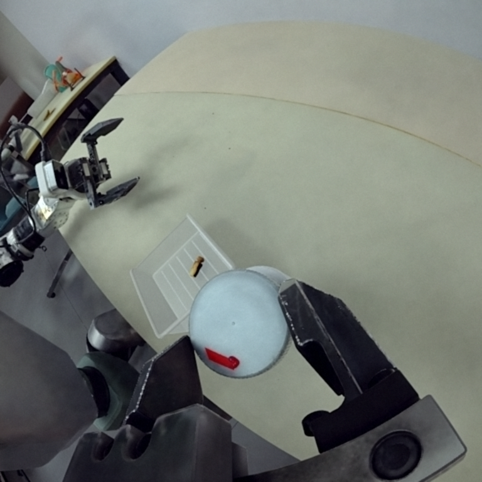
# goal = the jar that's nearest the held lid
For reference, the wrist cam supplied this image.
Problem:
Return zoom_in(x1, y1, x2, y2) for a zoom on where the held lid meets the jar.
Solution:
zoom_in(140, 220, 350, 430)
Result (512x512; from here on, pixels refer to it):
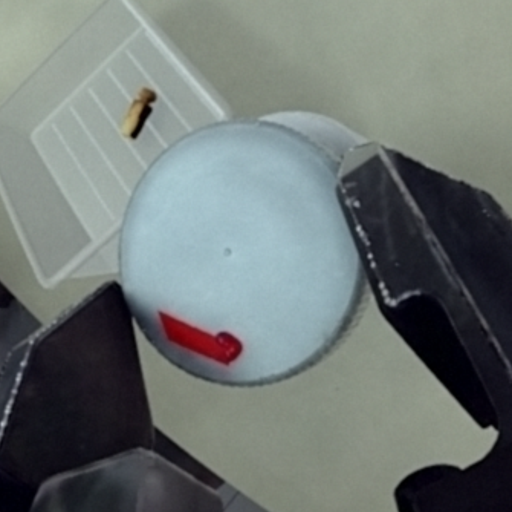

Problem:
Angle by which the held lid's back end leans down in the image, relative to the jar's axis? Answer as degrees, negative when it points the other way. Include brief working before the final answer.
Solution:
Leading end at (249, 253)
10 mm back along its center line: (226, 252)
If it were straight, that would be at (231, 250)
The difference has a component of 3.3 px down in the image
At about 5.55 px/mm, that's 3.3 / 5.55 = 0.6 mm
Its back end leans asin(0.6 / 10) = 3° that way, so its leading end points up in the image
=> 3

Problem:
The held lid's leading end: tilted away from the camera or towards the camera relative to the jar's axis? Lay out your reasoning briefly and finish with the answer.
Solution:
If it were straight, the held lid would be seen about 19° from end-on
It's seen about 24° from end-on
Its back end leans 24 - 19 = 5° away from the camera, so its leading end points towards the camera
=> Towards

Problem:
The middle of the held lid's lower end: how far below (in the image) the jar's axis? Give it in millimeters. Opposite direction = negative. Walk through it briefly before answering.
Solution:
Leading end at (249, 253), jar at (283, 207)
Gap along the axis ≈ 17.0 mm
Pushed straight on, it lands at (273, 257)
Its miss has a component of 50.4 px down in the image
Scale that way ≈ 4.5 px/mm
Offset = 50.4 / 4.5 = 11.2 mm
=> 11.2
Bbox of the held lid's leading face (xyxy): [139, 125, 378, 381]
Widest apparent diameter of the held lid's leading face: 256 px
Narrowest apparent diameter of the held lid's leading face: 239 px
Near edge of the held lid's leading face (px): (373, 291)
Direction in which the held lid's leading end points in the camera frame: [0.41, 0.32, 0.86]
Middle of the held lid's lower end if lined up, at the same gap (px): (260, 196)
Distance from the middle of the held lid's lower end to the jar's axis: 11.3 mm
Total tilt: 6 degrees
